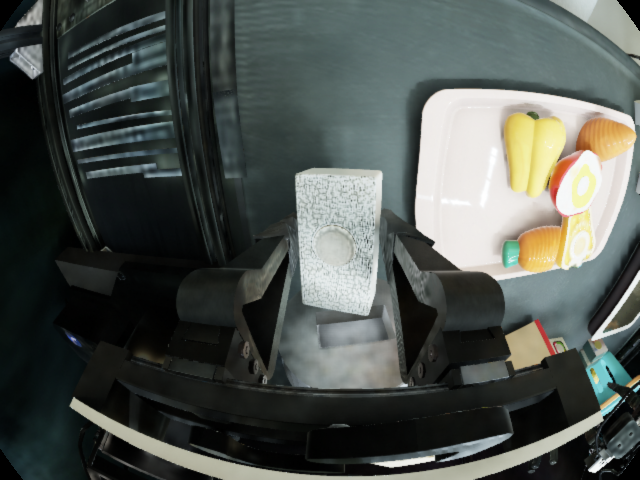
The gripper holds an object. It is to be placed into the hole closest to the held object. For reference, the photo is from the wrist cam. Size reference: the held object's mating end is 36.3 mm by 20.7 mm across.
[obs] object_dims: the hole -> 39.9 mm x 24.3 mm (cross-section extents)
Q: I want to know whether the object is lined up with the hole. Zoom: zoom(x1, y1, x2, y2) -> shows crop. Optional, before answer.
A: zoom(190, 150, 500, 460)
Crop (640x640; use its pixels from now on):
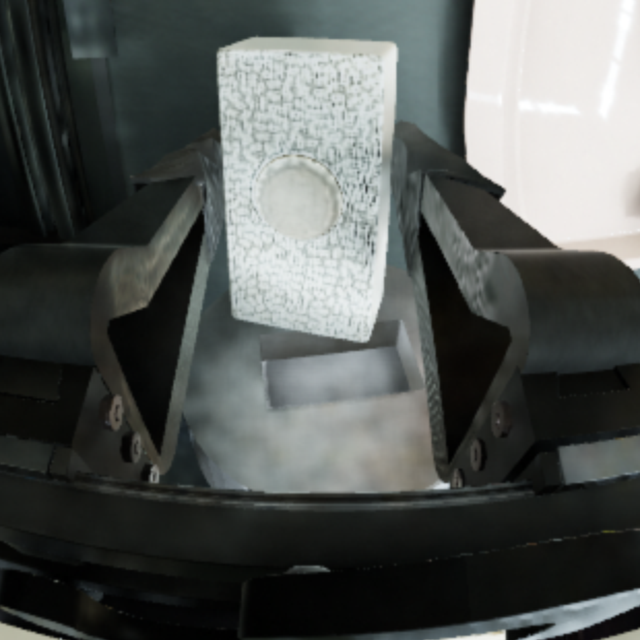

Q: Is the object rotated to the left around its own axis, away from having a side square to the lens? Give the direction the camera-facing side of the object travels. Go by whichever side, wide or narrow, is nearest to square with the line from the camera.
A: yes

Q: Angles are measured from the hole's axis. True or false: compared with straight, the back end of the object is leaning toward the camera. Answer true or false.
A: false

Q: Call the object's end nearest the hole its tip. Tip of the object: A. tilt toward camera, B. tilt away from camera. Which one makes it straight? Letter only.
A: B

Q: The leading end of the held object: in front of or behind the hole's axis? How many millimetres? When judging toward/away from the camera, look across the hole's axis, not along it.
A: behind, 12.4 mm

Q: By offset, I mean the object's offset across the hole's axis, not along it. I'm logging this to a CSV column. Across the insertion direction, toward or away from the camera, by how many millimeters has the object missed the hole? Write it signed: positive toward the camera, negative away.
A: -12.4

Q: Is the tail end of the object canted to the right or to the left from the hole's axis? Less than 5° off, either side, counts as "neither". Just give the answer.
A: neither

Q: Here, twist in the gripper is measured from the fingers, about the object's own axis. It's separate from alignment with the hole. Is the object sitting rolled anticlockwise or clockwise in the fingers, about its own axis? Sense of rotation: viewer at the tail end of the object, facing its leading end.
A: clockwise

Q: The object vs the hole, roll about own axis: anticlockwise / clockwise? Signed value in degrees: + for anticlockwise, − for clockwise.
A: -25

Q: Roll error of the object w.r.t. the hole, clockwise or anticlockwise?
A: clockwise

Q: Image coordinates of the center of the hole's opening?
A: (339, 362)

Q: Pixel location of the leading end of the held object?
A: (308, 309)

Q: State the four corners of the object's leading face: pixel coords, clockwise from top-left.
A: (258, 278), (382, 299), (368, 344), (230, 318)

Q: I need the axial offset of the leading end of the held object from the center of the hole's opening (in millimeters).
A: 6.3 mm

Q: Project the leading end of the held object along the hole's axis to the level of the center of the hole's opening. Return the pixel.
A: (308, 324)

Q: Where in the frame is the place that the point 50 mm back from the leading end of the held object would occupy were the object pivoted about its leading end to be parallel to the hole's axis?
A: (311, 145)

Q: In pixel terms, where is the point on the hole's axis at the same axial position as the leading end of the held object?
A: (341, 347)
